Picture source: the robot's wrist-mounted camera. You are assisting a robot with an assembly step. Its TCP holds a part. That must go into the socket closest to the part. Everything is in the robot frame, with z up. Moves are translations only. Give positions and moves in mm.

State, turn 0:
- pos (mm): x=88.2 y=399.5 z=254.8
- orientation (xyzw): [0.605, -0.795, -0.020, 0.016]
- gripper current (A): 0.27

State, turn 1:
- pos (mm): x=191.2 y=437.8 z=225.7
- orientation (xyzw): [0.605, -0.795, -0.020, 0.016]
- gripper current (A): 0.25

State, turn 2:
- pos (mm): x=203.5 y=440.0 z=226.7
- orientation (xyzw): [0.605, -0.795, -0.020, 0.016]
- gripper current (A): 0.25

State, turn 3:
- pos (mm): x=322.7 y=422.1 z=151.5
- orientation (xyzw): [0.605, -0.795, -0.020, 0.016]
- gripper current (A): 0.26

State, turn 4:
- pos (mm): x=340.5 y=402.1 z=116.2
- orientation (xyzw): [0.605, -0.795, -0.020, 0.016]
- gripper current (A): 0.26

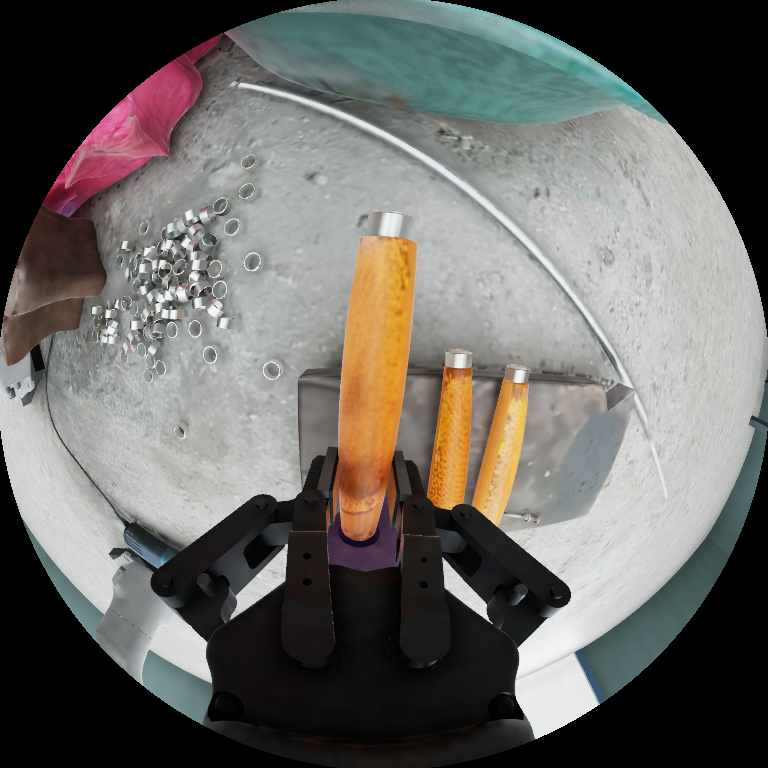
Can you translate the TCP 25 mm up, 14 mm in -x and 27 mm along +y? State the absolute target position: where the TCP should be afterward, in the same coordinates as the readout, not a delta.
x=326.5 y=429.1 z=141.2
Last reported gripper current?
0.26 A
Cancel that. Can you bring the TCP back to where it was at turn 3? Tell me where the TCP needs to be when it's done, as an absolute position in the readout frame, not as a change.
x=322.7 y=422.1 z=151.5
